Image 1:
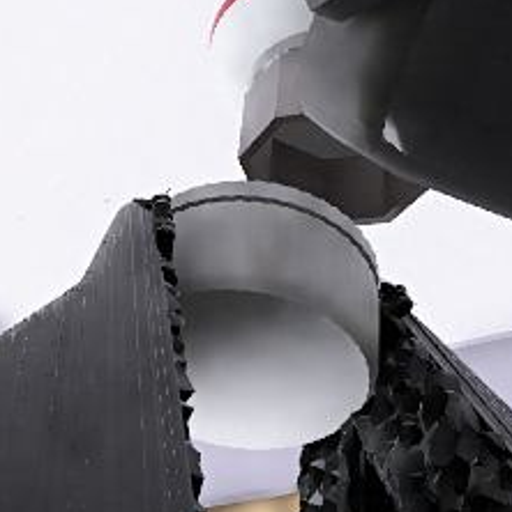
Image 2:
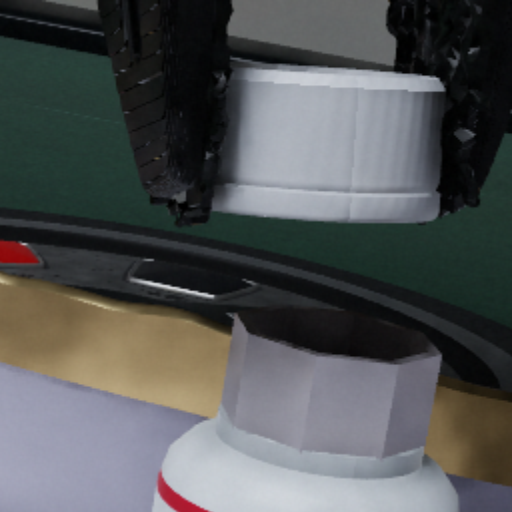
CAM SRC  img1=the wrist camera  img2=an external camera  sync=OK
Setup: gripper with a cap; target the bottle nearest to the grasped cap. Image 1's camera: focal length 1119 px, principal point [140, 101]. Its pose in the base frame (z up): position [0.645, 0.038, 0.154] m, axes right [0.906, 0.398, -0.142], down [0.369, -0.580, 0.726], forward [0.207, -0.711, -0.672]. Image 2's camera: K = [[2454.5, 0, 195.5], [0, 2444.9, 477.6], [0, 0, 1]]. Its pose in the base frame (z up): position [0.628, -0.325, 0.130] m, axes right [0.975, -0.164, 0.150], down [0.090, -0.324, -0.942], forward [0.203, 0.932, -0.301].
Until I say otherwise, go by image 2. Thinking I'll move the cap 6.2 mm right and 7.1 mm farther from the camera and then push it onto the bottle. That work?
No. Swing the cap's tail end 5.4° right and 6.1° closer to the camera, pivoting on its leading end. Then make that move, and push it straight on.
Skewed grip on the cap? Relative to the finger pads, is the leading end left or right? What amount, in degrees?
0.0°
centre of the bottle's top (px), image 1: [334, 172]
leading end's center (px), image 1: [251, 270]
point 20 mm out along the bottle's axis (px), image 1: [330, 306]
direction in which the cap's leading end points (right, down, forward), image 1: [0.15, -0.62, 0.77]
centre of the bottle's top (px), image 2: [337, 333]
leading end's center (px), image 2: [303, 208]
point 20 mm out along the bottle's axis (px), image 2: [367, 163]
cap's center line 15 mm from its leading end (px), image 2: [313, 72]
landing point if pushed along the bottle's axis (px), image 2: [281, 338]
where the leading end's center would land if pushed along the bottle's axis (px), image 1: [260, 172]
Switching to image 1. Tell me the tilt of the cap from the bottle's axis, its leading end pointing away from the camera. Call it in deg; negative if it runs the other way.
8.1
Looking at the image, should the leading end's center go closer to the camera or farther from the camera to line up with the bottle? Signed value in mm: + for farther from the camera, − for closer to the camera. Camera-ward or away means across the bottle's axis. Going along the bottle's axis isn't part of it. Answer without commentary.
-1.2
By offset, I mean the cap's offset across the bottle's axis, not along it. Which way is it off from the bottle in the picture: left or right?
Left
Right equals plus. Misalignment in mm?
-9.4 mm
